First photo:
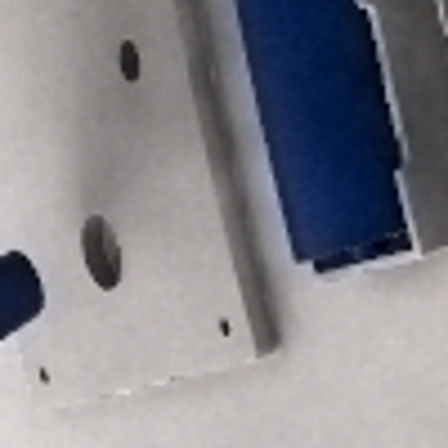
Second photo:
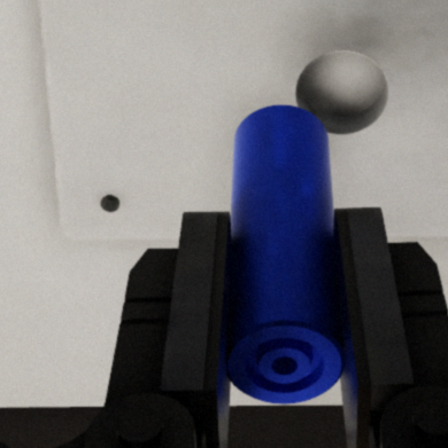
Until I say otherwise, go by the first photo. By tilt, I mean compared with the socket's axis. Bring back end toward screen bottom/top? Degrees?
Toward screen top, 9°
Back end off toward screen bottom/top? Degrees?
Toward screen bottom, 9°
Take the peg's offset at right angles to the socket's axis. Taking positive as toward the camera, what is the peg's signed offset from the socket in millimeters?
-11 mm
